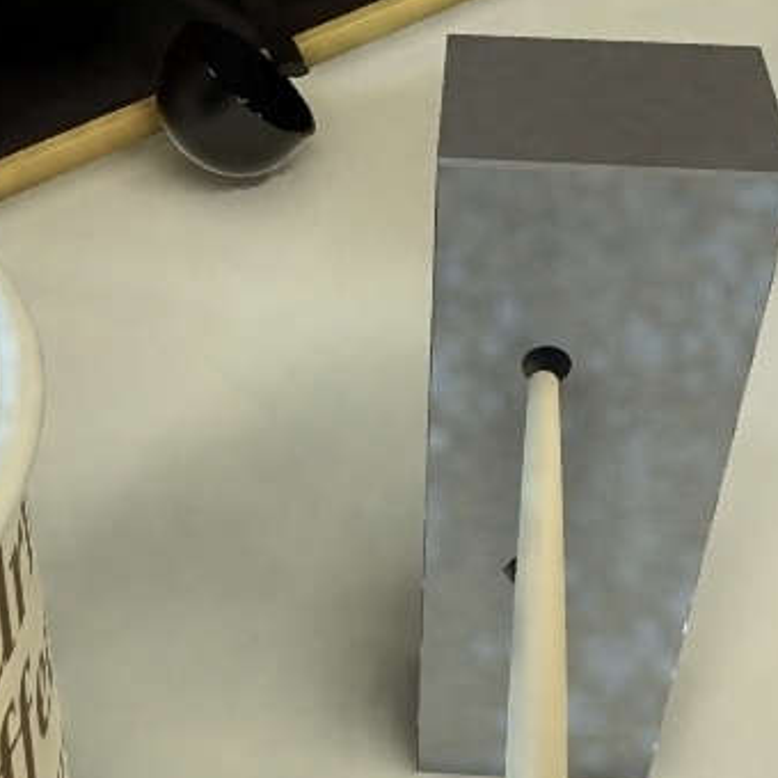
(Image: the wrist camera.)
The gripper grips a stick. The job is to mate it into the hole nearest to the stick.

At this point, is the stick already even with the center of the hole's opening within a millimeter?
Yes
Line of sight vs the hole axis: 39 degrees
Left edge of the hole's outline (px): (521, 366)
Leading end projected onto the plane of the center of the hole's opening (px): (543, 379)
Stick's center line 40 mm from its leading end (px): (538, 655)
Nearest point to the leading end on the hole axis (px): (546, 366)
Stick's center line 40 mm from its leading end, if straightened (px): (550, 659)
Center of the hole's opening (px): (546, 365)
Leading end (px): (543, 380)
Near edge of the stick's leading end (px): (543, 368)
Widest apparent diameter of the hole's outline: 51 px
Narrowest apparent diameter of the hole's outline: 39 px
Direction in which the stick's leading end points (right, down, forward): [0.09, -0.66, 0.75]
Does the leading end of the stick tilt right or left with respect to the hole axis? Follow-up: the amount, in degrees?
Right, 2 degrees
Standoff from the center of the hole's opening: 0.000 m
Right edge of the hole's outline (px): (571, 364)
